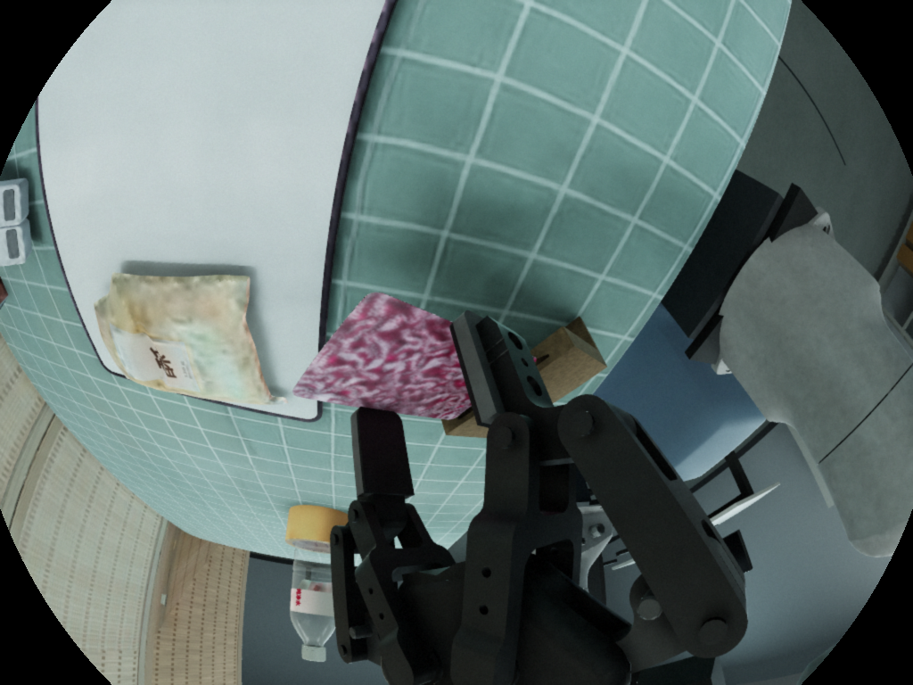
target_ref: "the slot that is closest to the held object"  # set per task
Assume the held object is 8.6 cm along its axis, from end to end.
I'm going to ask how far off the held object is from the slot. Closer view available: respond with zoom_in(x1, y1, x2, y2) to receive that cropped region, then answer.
zoom_in(250, 180, 640, 570)
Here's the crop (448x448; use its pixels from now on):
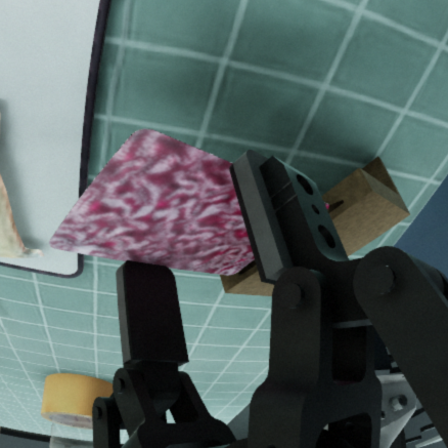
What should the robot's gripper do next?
Move the held object 2.9 mm up in the image and 2.0 mm away from the camera. Then guide it straight in.
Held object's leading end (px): (278, 242)
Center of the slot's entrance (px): (285, 237)
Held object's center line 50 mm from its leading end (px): (184, 220)
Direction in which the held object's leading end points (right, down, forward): [0.67, 0.24, 0.70]
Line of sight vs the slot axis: 37°
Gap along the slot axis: 6.2 mm
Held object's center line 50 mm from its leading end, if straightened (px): (184, 219)
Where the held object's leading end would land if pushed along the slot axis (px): (287, 245)
